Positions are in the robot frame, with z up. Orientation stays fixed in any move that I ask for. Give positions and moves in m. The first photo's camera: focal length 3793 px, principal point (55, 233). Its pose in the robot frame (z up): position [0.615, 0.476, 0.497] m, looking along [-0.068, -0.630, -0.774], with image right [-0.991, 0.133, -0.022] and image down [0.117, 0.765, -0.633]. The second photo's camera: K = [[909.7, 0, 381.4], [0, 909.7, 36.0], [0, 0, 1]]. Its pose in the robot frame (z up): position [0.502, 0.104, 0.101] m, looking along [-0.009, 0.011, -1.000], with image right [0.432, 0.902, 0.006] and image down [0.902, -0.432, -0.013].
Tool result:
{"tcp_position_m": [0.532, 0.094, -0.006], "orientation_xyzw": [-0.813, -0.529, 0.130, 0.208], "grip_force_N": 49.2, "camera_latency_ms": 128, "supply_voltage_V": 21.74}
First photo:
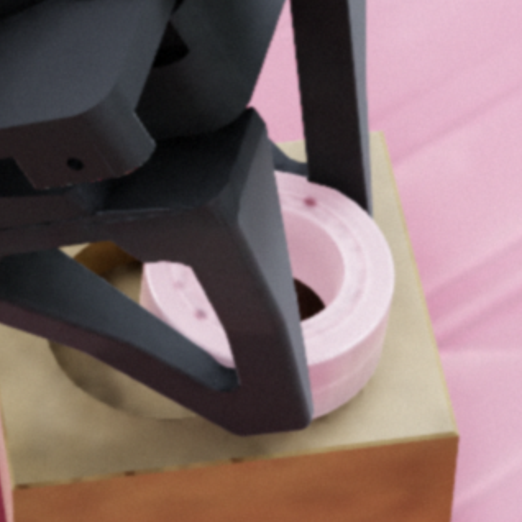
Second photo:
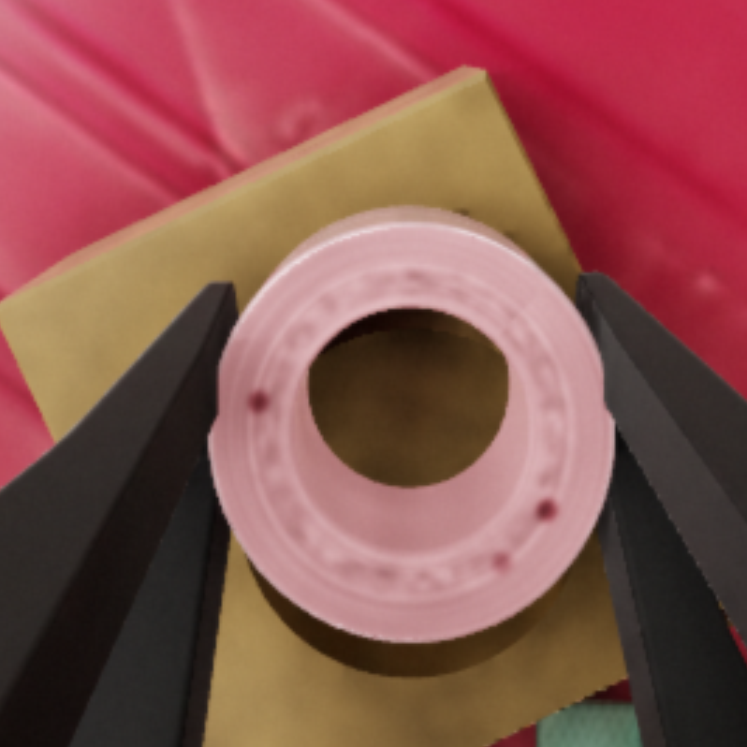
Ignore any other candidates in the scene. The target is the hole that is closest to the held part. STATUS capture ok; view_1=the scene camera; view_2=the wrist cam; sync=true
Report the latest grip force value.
49.2 N
